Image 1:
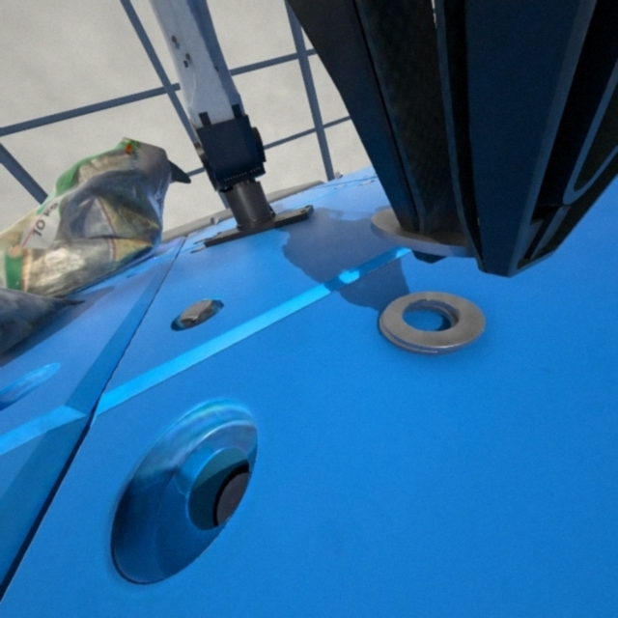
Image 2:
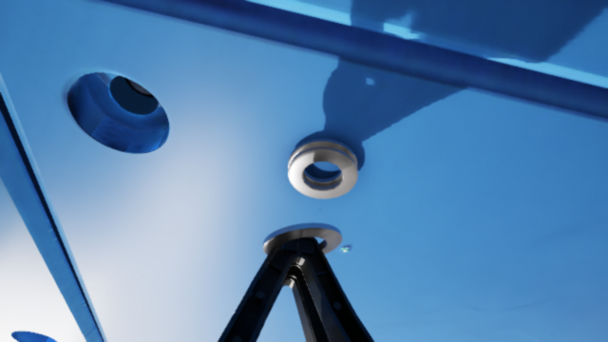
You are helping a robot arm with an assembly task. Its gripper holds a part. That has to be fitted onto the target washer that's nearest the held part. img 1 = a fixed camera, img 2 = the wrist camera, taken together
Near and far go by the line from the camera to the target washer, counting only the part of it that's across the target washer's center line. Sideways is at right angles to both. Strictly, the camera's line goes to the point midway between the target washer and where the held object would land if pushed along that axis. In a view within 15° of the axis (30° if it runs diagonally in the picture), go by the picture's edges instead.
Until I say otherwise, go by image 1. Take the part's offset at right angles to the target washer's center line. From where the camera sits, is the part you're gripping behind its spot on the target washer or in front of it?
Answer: In front
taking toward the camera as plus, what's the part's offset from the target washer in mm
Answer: +7.5 mm
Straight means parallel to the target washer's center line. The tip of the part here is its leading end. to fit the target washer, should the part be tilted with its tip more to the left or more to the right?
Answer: right
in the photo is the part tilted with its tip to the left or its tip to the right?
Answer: left
